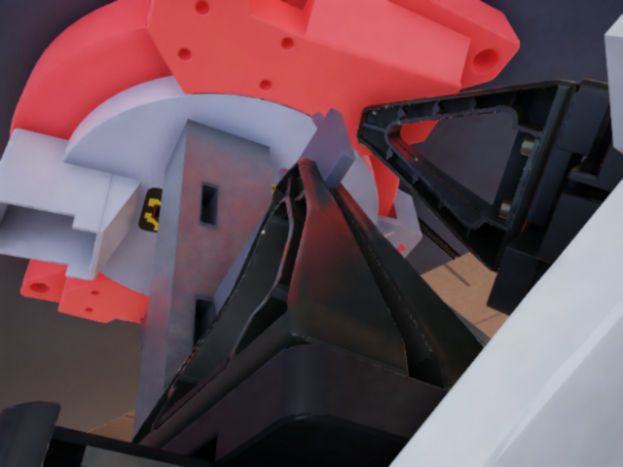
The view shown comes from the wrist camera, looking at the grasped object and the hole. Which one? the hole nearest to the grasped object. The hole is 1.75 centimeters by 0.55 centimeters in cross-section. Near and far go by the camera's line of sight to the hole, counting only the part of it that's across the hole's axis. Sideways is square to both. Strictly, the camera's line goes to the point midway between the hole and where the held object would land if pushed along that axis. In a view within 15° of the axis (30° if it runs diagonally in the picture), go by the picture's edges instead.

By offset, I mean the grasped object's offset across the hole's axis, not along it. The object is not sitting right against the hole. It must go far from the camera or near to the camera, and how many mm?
Near to the camera, by 3.6 mm.

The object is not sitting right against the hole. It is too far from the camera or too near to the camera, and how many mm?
Too far from the camera, by 3.6 mm.

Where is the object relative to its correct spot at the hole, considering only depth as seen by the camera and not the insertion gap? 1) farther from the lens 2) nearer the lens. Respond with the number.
1

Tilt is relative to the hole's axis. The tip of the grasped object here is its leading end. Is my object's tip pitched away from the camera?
No.

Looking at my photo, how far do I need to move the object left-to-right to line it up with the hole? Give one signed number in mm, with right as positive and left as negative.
-1.8 mm

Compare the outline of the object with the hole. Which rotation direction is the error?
Clockwise

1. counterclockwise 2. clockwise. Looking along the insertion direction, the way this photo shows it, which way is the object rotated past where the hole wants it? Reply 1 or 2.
2

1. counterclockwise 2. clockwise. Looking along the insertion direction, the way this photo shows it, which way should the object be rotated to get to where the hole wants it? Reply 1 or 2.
1
